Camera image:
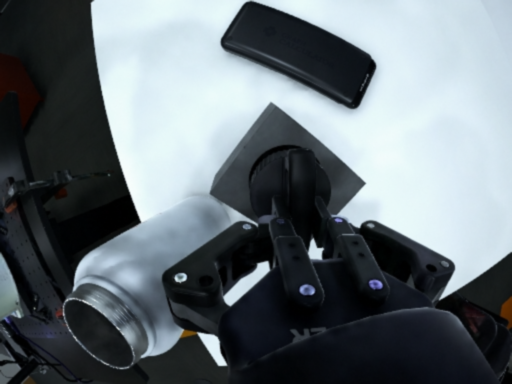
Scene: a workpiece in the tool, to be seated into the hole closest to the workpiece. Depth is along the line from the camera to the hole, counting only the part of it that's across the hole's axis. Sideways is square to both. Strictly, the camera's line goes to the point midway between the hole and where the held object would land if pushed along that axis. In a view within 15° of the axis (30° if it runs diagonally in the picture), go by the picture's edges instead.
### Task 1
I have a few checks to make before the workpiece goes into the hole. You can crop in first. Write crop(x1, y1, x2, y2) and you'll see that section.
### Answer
crop(230, 100, 390, 260)
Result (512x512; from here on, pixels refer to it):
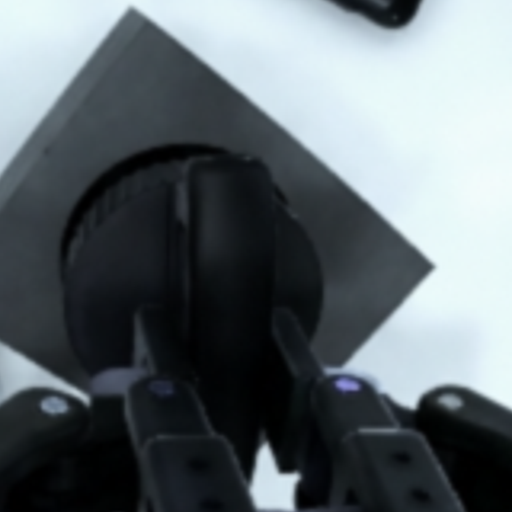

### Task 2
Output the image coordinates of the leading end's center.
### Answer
[185, 274]

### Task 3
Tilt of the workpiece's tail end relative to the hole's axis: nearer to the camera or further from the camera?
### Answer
nearer

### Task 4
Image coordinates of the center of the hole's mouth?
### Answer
[181, 261]

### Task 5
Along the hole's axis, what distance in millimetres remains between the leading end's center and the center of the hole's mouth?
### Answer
10.5 mm

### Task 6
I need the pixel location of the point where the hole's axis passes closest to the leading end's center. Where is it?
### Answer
[187, 276]

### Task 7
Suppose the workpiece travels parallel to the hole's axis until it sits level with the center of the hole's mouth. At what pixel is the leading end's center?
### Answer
[179, 259]

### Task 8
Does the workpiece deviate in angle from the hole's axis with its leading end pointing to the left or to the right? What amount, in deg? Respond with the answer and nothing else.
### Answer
right, 1°

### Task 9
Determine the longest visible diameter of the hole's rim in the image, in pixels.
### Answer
241 px

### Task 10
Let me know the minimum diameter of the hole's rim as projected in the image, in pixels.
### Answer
218 px

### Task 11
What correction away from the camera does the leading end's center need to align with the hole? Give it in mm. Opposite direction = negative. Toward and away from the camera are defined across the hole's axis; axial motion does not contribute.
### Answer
0.8
